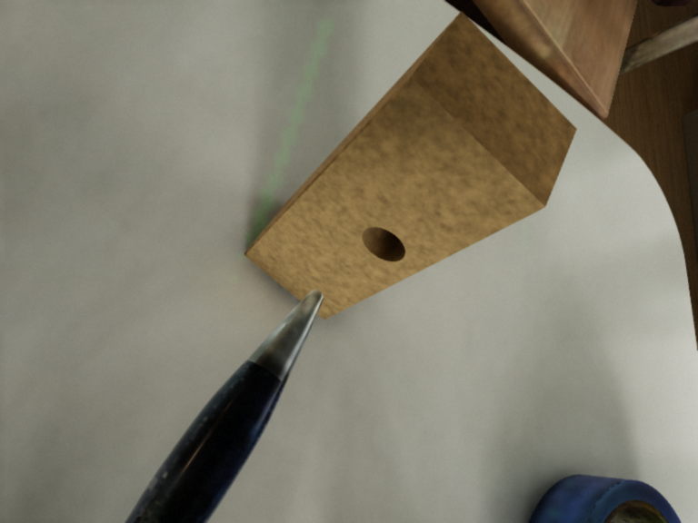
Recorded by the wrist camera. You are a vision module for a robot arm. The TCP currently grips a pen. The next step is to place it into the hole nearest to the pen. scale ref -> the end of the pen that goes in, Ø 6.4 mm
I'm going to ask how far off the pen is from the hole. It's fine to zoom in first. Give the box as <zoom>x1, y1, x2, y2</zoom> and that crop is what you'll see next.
<zoom>160, 30, 550, 420</zoom>
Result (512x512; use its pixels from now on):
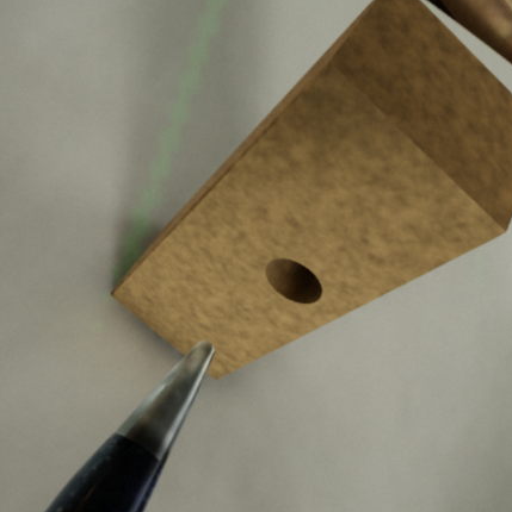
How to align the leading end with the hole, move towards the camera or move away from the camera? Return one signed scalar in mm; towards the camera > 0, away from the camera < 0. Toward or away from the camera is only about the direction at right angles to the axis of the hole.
-14
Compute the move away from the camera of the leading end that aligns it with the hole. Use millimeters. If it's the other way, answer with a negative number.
14
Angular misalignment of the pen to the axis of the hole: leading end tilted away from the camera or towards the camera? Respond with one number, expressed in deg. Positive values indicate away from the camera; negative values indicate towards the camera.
-6
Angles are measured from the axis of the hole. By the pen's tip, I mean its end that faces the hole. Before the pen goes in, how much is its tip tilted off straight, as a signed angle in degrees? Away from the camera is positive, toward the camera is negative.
-6°
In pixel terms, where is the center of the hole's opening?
(293, 281)
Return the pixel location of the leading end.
(208, 344)
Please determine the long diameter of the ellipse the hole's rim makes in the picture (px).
62 px
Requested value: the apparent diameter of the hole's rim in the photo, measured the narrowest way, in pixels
36 px
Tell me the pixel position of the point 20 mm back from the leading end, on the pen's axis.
(132, 457)
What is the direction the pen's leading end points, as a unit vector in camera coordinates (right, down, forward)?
[0.49, -0.75, 0.44]
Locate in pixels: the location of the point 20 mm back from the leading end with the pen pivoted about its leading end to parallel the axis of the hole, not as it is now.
(135, 454)
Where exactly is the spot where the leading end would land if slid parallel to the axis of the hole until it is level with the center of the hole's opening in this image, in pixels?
(289, 224)
